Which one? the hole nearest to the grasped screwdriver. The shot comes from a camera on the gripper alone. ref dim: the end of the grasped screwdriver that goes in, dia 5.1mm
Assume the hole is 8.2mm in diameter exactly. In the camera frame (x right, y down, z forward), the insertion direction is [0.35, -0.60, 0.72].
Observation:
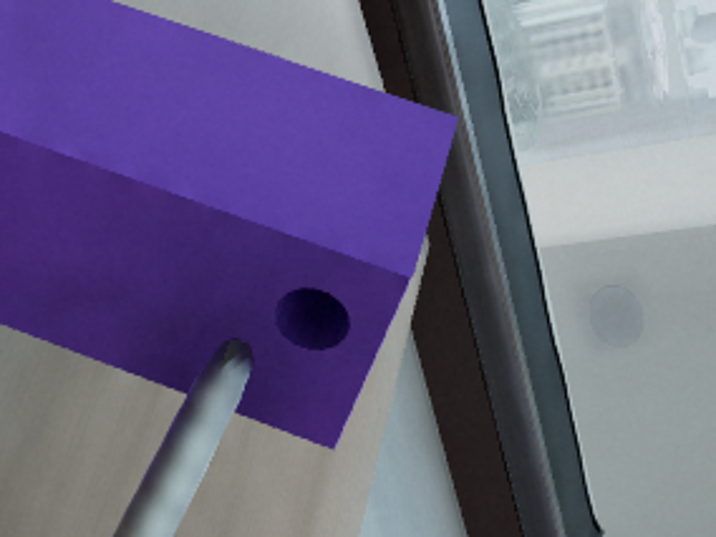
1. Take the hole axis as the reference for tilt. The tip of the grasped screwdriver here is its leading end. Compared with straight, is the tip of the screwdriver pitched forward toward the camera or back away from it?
The tip is pitched forward toward the camera.

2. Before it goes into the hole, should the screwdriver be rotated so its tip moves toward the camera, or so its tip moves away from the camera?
It should be rotated so its tip moves away from the camera.

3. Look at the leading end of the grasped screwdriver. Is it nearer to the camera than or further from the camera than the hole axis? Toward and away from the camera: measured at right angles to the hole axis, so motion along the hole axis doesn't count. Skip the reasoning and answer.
Further

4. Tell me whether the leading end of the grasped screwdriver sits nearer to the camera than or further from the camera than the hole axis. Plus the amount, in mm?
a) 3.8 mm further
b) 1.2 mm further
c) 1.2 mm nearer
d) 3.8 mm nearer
a

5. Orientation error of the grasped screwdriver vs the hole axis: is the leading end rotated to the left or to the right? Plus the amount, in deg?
3° right

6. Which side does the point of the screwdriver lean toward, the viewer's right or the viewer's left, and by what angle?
The viewer's right, 3°

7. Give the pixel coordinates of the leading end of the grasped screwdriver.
x=241, y=343

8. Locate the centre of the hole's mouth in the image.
x=311, y=319

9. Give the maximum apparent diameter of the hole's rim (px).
77

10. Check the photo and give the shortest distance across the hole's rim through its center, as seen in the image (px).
60

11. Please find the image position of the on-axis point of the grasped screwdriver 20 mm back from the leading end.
x=179, y=462

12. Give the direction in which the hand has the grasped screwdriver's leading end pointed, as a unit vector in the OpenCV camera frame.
[0.41, -0.61, 0.68]

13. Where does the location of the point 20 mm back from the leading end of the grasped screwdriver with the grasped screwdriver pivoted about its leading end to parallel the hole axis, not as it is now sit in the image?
x=191, y=461

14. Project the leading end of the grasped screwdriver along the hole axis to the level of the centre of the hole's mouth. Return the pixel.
x=248, y=325

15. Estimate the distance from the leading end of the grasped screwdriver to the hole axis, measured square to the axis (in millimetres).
7.3

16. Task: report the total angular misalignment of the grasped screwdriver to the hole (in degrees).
4
